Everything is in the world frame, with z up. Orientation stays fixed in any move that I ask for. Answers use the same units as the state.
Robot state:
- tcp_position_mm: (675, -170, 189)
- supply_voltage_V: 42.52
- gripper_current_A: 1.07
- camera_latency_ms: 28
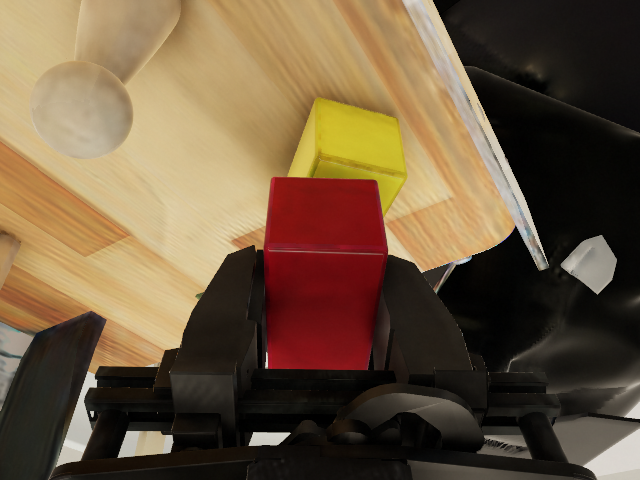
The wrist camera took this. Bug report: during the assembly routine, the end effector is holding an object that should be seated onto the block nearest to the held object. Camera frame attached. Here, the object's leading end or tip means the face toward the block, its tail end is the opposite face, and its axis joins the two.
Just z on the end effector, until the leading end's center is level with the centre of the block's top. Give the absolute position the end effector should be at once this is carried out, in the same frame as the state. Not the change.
(675, -170, 177)
